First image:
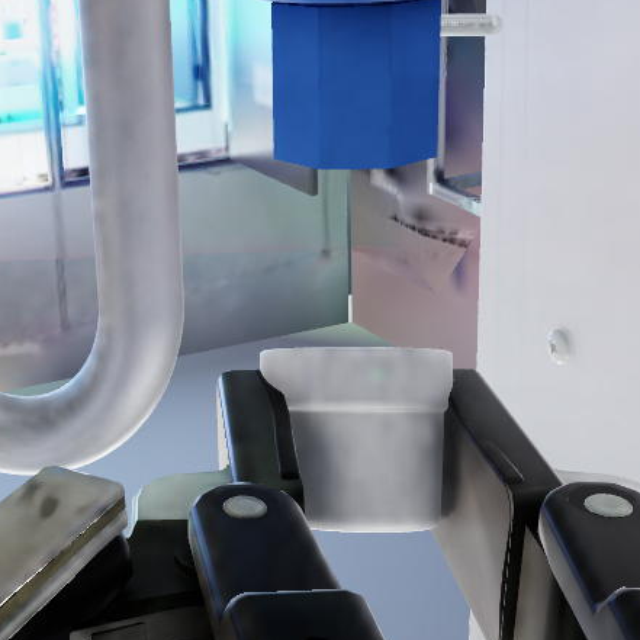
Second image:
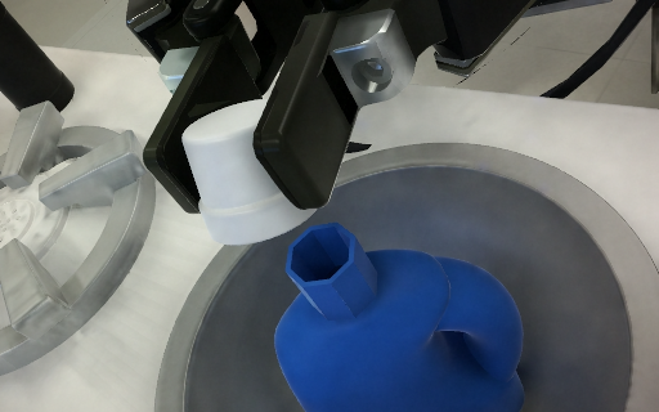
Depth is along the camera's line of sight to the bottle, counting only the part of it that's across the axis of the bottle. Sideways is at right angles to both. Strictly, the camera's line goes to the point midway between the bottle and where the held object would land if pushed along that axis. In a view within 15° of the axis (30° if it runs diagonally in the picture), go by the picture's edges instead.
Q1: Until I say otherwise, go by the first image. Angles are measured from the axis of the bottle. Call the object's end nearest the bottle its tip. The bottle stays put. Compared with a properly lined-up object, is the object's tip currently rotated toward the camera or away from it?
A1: The tip is rotated 24.7° away from the camera.
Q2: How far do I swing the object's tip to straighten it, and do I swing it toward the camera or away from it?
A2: 24.7°, toward the camera
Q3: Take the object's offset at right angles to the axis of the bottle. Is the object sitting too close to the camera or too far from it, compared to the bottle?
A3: Too far
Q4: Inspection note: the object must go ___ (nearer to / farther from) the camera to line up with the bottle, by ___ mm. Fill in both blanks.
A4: Nearer to, 9.3 mm
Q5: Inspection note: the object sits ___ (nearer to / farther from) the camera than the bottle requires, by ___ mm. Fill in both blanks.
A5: Farther from, 9.3 mm
